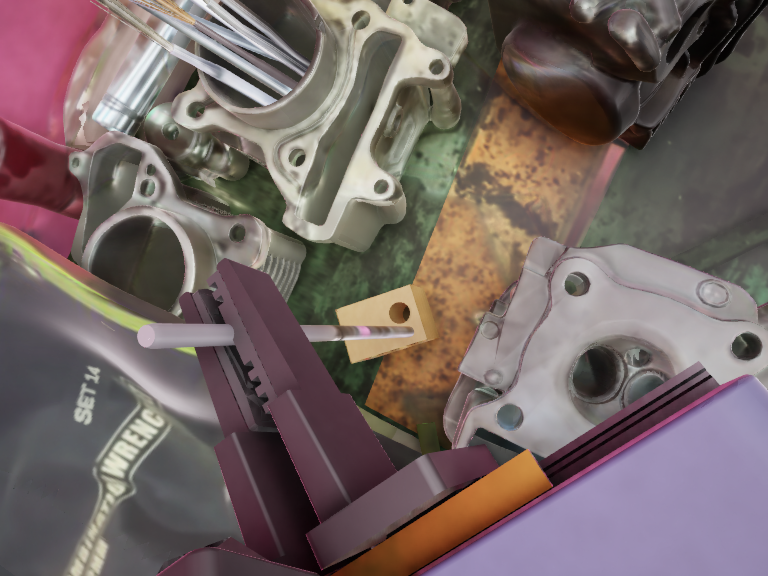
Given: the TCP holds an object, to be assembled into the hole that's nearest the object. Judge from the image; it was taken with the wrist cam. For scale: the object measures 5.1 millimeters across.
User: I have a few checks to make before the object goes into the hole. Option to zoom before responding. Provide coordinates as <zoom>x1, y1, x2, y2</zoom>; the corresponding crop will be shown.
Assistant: <zoom>370, 270, 490, 390</zoom>
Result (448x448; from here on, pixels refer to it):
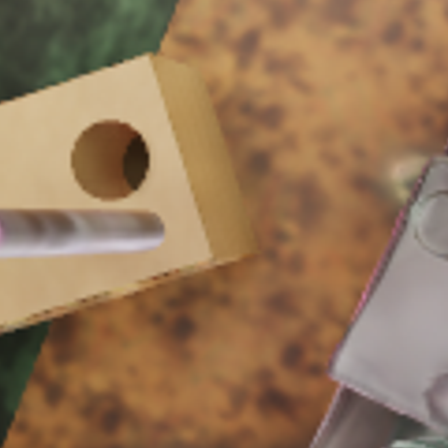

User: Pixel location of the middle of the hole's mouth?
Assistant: (110, 160)

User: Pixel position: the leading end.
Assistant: (148, 230)

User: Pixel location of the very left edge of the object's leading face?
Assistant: (128, 230)

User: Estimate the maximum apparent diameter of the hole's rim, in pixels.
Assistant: 81

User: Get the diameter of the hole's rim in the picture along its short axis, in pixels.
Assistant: 78

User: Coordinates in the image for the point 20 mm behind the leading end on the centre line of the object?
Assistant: (97, 231)

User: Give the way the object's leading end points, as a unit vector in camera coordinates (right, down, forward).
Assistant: [0.34, 0.07, 0.94]

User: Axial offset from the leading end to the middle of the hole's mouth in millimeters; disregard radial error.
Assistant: Hard to tell from nearly end-on: roughly 18 to 46 mm. A look from the side would help.

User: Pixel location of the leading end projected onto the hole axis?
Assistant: (70, 156)

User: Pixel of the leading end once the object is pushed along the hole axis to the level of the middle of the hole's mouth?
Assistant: (182, 228)

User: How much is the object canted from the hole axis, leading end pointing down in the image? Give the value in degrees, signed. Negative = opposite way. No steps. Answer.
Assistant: 1

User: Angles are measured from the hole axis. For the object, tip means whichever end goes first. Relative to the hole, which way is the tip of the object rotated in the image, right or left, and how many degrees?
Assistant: Right, 6 degrees

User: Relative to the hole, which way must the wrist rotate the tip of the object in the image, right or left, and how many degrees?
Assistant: Left, 6 degrees

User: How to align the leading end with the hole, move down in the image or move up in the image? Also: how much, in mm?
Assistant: 9.2 mm up

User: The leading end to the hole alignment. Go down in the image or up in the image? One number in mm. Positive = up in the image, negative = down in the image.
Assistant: 9.2

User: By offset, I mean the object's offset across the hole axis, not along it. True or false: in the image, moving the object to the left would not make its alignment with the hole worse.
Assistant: True

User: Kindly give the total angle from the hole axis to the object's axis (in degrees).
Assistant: 6
